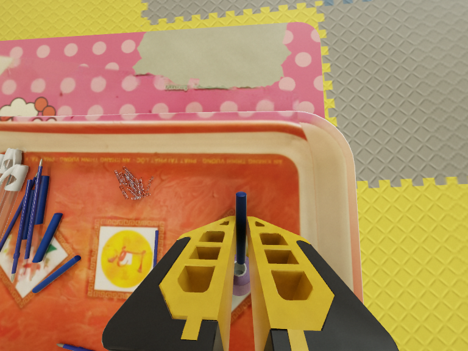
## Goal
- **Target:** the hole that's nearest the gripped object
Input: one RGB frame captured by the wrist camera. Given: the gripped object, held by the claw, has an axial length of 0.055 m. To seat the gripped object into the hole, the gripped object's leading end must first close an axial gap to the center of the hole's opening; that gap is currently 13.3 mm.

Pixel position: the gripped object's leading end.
(240, 260)
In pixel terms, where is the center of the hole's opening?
(238, 268)
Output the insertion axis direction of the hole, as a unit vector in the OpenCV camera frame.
[0.01, 0.90, 0.43]
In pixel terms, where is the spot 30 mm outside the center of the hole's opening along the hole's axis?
(238, 241)
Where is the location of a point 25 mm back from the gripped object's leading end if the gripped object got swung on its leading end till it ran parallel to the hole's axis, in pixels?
(241, 236)
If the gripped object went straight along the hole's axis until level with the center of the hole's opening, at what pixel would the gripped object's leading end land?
(240, 271)
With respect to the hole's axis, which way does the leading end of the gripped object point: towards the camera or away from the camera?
towards
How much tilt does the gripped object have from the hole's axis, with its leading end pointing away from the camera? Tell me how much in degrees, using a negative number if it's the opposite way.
-5.1
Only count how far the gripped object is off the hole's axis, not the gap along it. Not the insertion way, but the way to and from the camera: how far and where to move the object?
2.5 mm farther from the camera
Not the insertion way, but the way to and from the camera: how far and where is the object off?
2.5 mm too close to the camera
